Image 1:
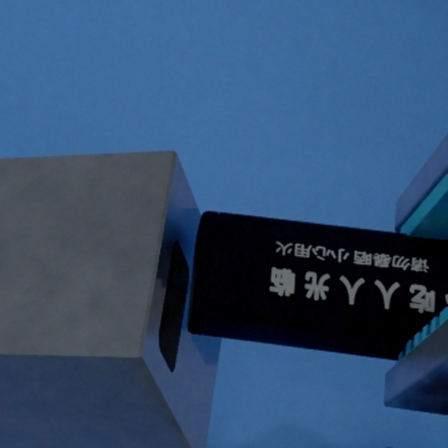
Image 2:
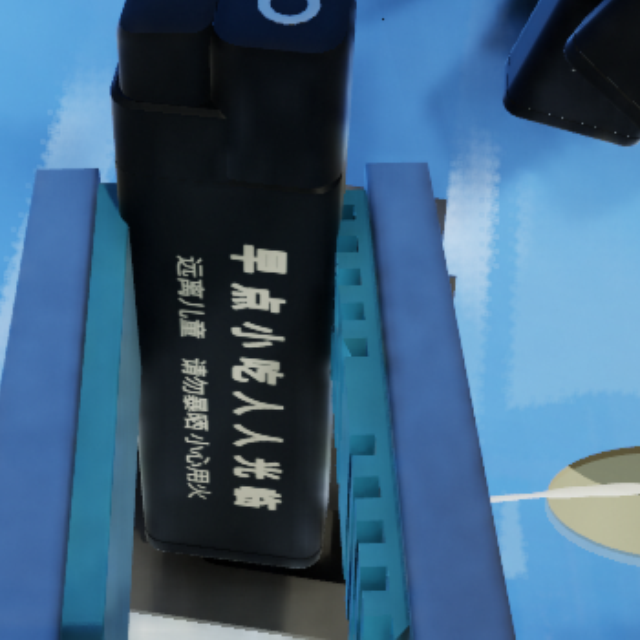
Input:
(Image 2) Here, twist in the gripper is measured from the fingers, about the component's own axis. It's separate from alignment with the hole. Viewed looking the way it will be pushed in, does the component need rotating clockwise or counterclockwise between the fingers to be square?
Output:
counterclockwise
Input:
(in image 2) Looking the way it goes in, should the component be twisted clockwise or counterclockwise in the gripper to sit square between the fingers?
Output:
It should be twisted counterclockwise in the gripper.
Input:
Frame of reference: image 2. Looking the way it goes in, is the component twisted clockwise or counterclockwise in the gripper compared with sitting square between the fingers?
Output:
It's twisted clockwise in the gripper.
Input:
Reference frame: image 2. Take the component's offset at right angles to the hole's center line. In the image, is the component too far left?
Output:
Yes
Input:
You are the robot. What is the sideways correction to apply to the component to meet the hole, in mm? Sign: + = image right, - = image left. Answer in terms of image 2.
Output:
+6 mm
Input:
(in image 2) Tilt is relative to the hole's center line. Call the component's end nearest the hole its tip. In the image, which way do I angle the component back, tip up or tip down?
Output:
Tip up
